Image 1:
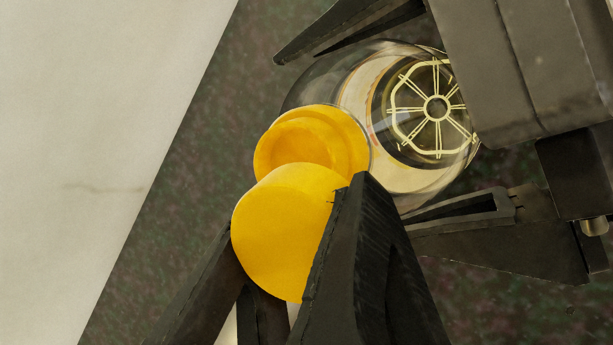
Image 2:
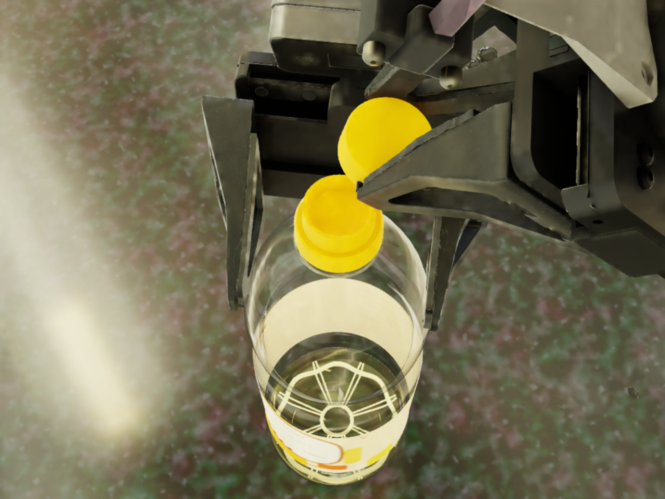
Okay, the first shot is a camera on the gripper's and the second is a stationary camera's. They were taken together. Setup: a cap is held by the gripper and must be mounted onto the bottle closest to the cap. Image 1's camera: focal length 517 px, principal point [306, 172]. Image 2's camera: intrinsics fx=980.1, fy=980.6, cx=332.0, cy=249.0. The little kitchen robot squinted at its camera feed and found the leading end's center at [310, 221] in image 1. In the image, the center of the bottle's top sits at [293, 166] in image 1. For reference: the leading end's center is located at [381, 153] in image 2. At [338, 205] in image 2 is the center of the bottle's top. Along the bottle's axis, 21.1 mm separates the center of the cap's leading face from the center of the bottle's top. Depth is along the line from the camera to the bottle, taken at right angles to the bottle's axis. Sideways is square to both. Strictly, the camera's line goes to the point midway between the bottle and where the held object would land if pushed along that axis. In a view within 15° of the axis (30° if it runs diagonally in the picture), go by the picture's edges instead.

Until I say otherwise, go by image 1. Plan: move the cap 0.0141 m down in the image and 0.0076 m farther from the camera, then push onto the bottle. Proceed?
Not yet. That move goes the wrong way. Swing the cap's back end 9° up in the image and 7° closer to the camera, pivoting on its leading end. Shift the cap 0.0141 m up in the image and 0.0076 m farther from the camera. Then push it straight on.
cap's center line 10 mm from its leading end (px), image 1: [292, 241]
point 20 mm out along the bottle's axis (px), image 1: [259, 179]
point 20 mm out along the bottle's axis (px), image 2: [338, 176]
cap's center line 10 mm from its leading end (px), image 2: [388, 140]
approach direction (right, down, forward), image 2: [0.01, 0.43, 0.90]
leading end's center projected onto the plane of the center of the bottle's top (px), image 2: [379, 185]
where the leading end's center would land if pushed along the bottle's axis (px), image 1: [339, 201]
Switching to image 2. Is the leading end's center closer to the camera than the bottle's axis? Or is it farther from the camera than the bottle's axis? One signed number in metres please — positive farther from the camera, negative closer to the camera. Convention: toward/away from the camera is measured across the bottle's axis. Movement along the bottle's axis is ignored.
0.0084
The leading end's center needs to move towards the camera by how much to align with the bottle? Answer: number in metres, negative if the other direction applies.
0.0084
